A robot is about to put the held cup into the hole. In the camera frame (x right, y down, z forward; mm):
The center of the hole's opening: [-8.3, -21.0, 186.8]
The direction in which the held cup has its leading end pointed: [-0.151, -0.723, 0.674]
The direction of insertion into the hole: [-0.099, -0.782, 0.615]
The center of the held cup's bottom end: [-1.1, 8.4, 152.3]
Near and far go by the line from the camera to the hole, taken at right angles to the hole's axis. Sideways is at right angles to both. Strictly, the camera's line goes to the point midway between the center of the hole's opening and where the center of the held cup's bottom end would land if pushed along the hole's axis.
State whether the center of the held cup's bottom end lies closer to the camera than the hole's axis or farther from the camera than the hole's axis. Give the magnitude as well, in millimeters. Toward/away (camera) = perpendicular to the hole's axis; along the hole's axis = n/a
closer, 8.8 mm
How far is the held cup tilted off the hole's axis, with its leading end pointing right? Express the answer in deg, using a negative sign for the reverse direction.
-3
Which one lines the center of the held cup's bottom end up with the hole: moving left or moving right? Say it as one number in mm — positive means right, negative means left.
-3.2
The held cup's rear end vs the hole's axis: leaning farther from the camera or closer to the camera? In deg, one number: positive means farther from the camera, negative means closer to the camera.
-5
